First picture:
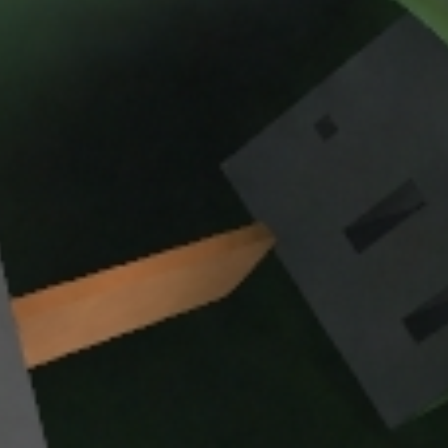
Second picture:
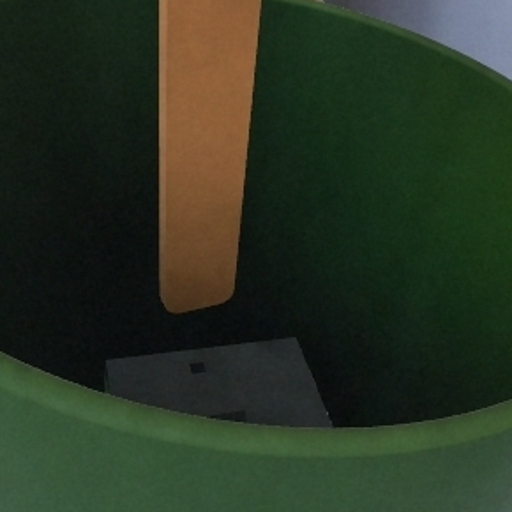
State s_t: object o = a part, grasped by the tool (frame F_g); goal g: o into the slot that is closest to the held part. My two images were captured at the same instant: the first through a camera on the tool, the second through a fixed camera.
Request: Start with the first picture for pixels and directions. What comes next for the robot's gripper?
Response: Roll the part 10 degrees clockwise, as seen from its rear end. Move the part 4 mm toward the camera. Then slide it straight in.
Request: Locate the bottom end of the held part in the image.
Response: (249, 257)
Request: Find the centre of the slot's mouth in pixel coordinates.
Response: (384, 216)
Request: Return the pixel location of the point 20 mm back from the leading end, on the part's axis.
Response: (146, 292)
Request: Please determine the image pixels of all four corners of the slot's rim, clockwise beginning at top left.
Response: (342, 230), (411, 177), (428, 202), (358, 254)
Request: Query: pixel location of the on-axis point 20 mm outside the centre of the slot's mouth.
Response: (303, 242)
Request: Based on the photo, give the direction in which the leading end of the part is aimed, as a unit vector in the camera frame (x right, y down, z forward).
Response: [0.53, -0.17, 0.83]
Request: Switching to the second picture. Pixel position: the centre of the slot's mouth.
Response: (213, 423)
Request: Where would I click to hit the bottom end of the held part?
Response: (197, 303)
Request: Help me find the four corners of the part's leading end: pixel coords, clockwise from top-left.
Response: (160, 306), (226, 291), (232, 301), (166, 316)
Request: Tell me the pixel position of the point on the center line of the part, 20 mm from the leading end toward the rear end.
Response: (203, 175)
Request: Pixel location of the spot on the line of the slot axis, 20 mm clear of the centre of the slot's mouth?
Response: (223, 334)
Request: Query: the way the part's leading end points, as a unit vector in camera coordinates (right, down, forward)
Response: [-0.23, 0.71, 0.66]
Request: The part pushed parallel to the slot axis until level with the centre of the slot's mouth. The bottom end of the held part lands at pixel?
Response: (189, 420)
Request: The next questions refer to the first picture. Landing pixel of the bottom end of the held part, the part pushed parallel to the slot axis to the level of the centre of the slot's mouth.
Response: (355, 224)
